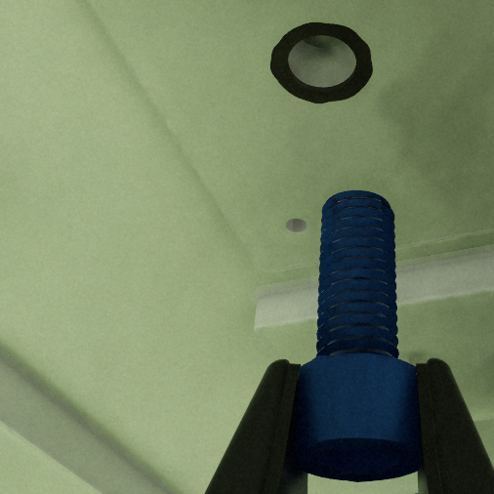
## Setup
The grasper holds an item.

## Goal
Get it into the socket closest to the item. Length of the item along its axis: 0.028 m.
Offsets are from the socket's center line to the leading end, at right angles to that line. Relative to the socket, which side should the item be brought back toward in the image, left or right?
Left
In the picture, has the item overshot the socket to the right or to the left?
It has overshot to the right.
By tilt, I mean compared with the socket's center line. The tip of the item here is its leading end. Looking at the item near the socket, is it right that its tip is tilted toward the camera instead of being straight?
Yes
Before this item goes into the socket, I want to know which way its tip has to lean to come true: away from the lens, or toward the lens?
Away from the lens
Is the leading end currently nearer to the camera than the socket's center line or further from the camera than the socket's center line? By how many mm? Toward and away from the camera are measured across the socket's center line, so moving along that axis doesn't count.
5.6 mm further
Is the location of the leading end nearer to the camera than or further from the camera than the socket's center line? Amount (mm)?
5.6 mm further
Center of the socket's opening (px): (322, 64)
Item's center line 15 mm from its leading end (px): (358, 330)
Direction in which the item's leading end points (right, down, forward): [0.02, -0.80, 0.60]
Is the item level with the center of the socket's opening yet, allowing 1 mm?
No
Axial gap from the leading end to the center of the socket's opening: 20.2 mm
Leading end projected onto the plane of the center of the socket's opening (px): (357, 99)
